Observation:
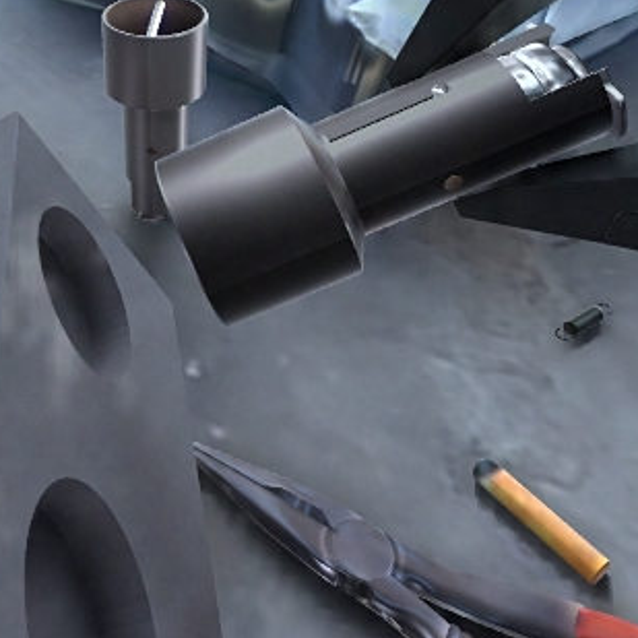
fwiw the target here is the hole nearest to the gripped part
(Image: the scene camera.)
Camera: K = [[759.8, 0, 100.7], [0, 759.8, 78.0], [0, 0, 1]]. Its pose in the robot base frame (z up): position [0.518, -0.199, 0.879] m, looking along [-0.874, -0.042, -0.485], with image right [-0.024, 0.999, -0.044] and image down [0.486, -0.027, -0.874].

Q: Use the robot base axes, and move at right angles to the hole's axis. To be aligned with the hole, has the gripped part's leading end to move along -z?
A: no
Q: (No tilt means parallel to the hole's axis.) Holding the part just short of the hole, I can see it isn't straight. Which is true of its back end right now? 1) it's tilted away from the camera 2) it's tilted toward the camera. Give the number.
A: 1
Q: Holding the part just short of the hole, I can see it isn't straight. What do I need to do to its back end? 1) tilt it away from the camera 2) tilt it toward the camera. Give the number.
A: 2
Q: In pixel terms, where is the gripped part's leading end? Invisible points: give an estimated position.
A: (190, 242)
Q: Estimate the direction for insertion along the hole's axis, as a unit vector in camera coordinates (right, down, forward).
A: [-0.86, 0.44, 0.24]
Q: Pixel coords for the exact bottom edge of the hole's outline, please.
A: (122, 378)
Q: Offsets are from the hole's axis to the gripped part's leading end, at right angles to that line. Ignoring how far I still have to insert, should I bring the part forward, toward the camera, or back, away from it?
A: I should bring it forward.
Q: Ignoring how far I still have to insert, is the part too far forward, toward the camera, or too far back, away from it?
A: It's too far back.
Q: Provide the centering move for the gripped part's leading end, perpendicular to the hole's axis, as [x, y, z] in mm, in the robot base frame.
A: [3.4, -1.0, 2.0]
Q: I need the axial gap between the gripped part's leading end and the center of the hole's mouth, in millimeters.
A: 25 mm
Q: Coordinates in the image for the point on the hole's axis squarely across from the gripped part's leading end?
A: (187, 245)
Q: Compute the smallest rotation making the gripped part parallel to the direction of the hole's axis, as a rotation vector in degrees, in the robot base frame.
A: [5, 3, -5]
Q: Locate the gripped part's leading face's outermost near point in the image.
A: (181, 246)
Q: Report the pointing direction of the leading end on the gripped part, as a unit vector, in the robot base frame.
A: [0.12, -0.92, -0.38]
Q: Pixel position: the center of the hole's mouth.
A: (87, 289)
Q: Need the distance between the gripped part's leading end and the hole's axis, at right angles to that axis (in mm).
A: 4 mm
